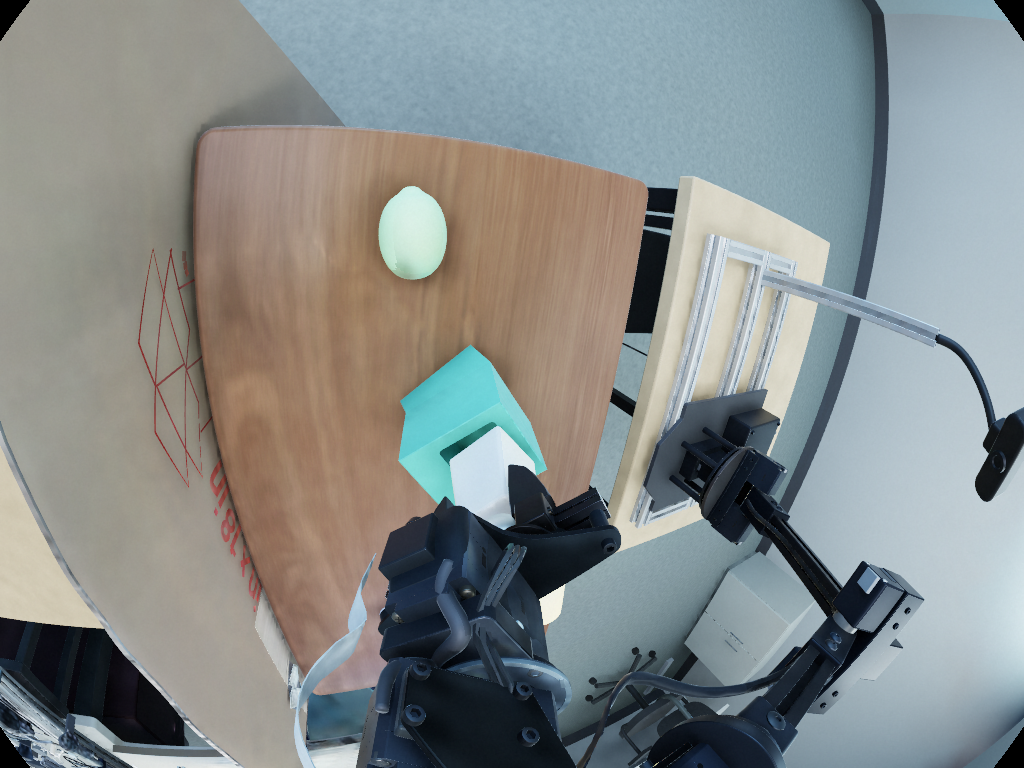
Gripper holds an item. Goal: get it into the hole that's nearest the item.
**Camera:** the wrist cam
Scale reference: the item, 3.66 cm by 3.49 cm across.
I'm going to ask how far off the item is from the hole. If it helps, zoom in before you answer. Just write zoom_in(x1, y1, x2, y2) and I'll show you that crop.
zoom_in(360, 380, 540, 560)
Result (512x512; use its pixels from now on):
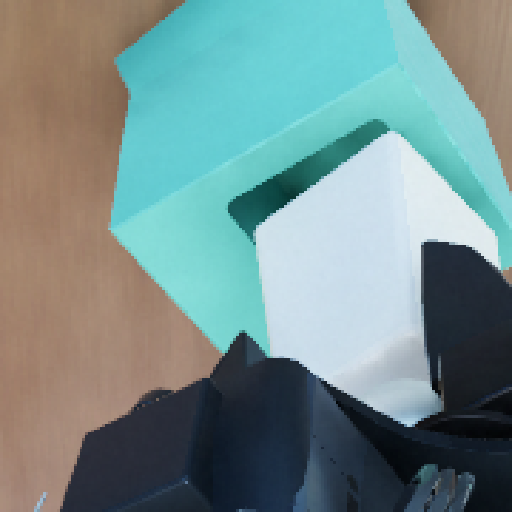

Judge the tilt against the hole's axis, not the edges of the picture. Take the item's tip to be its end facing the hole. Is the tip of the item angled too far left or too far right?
Too far right

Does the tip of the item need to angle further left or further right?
Further left

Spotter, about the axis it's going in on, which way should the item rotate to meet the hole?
Clockwise

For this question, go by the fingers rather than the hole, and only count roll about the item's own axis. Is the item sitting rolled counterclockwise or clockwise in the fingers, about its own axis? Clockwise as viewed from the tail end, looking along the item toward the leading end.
counterclockwise

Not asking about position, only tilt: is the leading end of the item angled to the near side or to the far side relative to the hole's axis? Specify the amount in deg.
0.9° to the far side
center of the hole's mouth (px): x=346, y=222
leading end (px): x=376, y=232
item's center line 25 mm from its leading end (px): x=384, y=309
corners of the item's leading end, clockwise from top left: x=250, y=228, x=392, y=124, x=499, y=235, x=361, y=329
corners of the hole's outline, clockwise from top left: x=221, y=205, x=379, y=115, x=467, y=236, x=317, y=317
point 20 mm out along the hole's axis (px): x=355, y=280
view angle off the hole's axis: 35.0°
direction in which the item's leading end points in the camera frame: [-0.10, -0.41, 0.91]
